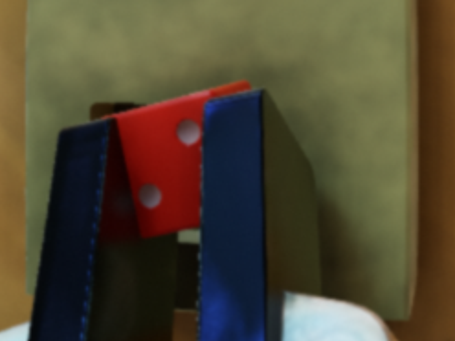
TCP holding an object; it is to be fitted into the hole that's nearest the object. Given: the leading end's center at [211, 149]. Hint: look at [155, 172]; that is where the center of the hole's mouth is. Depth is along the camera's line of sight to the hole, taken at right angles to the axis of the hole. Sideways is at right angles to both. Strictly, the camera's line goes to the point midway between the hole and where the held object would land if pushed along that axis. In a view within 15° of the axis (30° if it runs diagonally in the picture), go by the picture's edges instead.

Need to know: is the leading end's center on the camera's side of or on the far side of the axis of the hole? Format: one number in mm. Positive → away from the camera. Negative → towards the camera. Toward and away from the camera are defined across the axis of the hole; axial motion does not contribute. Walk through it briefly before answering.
Leading end at [211, 149], hole at [155, 172]
Gap along the axis ≈ 2.1 mm
Pushed straight in, it lands at [215, 147]
Its miss has a component of 65.0 px towards the camera
Scale that way ≈ 7.09 px/mm
Offset = 65.0 / 7.09 = 9.2 mm
Final answer: -9.2
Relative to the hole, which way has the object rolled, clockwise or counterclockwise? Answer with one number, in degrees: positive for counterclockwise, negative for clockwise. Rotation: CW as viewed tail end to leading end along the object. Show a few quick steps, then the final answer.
Across its leading end, its midline runs from [195, 93] to [226, 204]
Matched to the hole, that would run from [210, 91] to [211, 205]
So it's rolled about 15° counterclockwise
Final answer: 15
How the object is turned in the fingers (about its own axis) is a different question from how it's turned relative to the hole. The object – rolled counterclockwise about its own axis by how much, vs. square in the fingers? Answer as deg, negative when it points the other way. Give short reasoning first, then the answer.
Across its leading end, its midline runs from [195, 93] to [226, 204]
Square in the fingers, that would run from [198, 92] to [223, 205]
So it's rolled about 3° counterclockwise
Final answer: 3
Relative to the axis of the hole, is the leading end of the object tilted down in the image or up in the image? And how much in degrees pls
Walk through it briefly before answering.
Leading end at [211, 149]
10 mm back along its center line: [185, 160]
If it were straight, that would be at [190, 156]
The difference has a component of 2.2 px down in the image
At about 8.11 px/mm, that's 2.2 / 8.11 = 0.3 mm
Its tail end leans asin(0.3 / 10) = 2° that way, so its leading end points up in the image
Final answer: Up, 2 deg
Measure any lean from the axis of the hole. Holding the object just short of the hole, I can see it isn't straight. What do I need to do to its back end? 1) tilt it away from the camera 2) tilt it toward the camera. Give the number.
2
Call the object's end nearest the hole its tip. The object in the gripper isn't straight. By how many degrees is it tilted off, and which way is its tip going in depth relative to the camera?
5°, tip toward the camera
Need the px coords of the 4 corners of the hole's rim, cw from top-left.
[90, 102], [223, 105], [223, 244], [89, 235]
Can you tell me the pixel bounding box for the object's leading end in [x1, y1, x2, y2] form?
[143, 78, 281, 216]
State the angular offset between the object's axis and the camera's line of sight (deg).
20 deg
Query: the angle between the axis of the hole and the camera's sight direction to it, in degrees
19 deg
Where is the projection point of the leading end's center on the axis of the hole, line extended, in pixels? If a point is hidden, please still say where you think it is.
[150, 174]
